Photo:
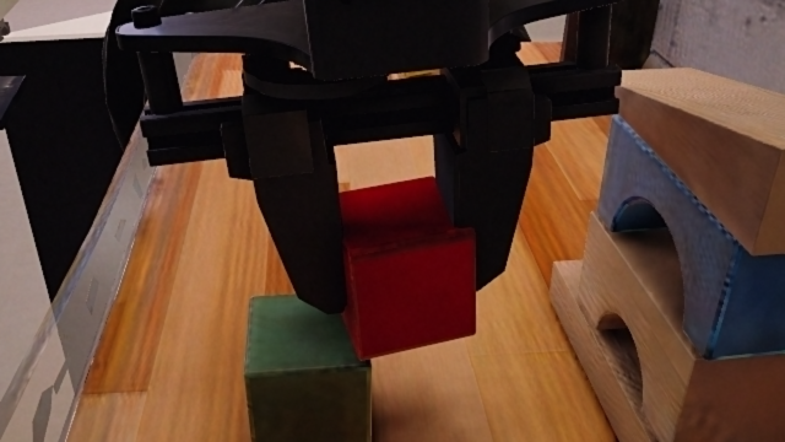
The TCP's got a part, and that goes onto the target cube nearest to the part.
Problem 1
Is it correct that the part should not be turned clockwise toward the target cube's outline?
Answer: No

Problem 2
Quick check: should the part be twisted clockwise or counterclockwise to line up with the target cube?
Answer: clockwise

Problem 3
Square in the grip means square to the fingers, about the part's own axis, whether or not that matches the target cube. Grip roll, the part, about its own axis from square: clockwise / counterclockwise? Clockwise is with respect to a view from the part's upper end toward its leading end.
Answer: Counterclockwise

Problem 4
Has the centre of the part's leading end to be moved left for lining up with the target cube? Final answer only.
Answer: Yes

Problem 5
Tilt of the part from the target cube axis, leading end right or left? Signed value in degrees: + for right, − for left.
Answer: 4

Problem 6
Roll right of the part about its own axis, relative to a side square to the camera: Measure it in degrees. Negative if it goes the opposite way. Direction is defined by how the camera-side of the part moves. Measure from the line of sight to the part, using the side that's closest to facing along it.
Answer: 15

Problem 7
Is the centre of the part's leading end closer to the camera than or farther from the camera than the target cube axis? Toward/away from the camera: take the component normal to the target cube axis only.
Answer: Farther

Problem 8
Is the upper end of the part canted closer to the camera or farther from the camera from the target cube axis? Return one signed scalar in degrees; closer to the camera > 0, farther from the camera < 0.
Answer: -1

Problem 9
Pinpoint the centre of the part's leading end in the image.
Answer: (401,314)

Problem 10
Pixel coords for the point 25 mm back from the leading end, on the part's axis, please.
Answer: (396,226)

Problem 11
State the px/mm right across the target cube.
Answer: 4.1

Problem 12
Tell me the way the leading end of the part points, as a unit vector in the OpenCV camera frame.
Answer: [0.05, 0.87, 0.50]

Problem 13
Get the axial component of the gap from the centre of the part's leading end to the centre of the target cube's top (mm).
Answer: 2.6 mm

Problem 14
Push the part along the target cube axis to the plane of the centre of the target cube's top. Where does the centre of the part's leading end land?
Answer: (400,322)

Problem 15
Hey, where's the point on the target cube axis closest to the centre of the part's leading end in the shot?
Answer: (306,319)
